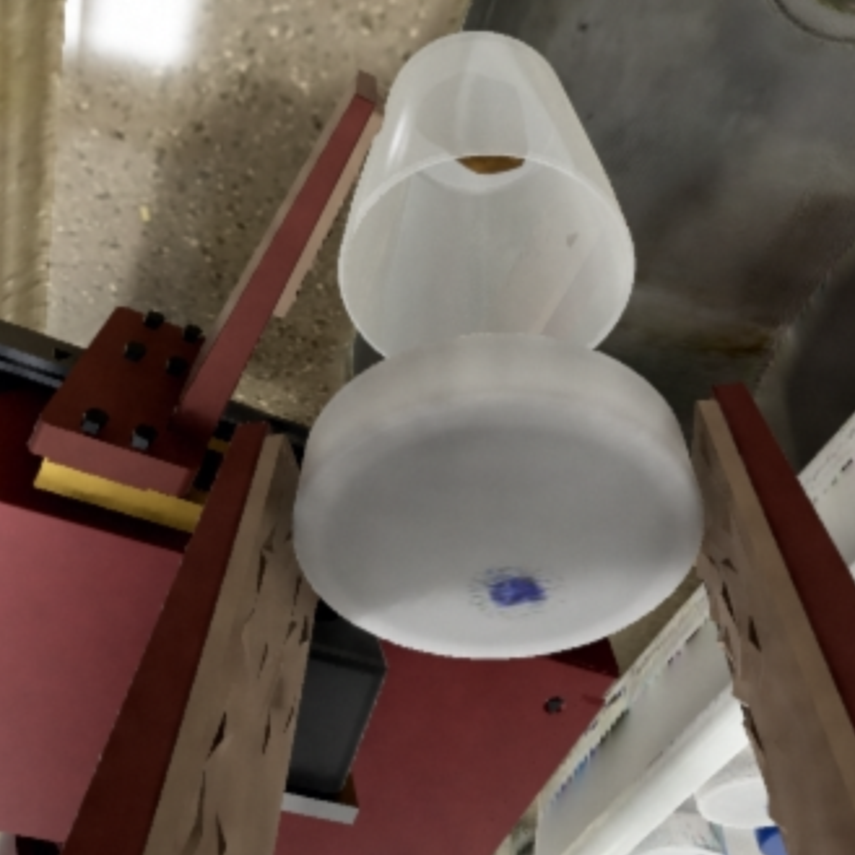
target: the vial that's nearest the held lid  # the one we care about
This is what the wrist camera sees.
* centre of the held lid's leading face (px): [494, 476]
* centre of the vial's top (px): [486, 281]
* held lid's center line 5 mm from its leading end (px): [496, 514]
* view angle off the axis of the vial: 38.0°
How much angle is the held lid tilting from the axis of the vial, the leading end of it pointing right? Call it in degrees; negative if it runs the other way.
-0.3
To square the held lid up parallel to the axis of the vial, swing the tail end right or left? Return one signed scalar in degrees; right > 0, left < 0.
-0.3
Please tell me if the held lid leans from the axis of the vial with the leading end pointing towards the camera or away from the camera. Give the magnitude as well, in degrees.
1.0° away
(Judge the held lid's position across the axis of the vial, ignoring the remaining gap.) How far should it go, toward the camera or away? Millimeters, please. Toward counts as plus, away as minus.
+11.5 mm
